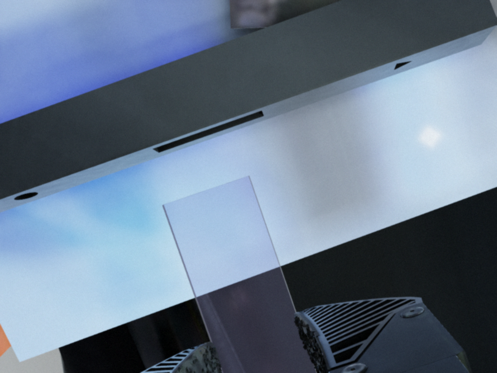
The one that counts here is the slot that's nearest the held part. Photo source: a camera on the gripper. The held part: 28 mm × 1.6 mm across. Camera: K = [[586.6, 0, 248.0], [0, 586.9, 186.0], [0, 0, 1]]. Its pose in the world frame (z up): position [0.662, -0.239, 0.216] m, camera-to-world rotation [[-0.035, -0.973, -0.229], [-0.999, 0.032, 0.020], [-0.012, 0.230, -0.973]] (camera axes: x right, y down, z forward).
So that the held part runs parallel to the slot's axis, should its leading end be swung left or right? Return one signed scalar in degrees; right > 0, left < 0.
1
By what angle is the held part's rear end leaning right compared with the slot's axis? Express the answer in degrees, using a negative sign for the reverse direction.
1
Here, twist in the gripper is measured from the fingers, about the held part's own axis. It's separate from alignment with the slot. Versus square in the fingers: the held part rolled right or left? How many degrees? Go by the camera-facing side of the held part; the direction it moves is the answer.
Left, 6°
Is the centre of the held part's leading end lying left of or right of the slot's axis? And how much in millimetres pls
Left, 6.3 mm
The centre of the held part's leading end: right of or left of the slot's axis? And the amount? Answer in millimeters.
Left, 6.3 mm
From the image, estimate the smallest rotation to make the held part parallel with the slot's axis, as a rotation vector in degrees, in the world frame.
[-3, 10, 0]
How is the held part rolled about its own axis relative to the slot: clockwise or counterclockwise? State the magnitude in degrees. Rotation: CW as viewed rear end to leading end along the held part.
Counterclockwise, 6°
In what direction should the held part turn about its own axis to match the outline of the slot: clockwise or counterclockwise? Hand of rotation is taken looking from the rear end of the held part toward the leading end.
Clockwise
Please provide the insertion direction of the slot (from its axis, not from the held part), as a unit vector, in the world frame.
[0.90, 0.28, -0.34]
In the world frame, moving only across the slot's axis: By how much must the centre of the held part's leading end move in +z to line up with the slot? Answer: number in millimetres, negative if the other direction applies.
5.7
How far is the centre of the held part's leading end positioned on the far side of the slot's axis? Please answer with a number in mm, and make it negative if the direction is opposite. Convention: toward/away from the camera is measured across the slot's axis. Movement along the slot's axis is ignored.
7.1
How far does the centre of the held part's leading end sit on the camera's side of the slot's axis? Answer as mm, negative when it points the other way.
-7.1
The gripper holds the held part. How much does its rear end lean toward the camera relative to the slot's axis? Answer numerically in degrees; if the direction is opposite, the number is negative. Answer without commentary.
-11
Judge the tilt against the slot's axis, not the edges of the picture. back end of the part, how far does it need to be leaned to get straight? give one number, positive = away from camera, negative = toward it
-11°
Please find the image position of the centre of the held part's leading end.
x=205, y=190
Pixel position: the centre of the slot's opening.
x=208, y=132
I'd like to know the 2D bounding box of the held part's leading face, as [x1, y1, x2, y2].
[162, 175, 249, 205]
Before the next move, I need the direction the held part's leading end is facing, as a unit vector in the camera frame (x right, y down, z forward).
[-0.33, -0.94, -0.06]
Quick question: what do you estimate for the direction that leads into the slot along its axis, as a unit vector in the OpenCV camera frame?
[-0.31, -0.94, 0.13]
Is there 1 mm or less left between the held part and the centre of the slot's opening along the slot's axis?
No
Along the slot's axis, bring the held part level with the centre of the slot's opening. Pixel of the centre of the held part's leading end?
x=190, y=143
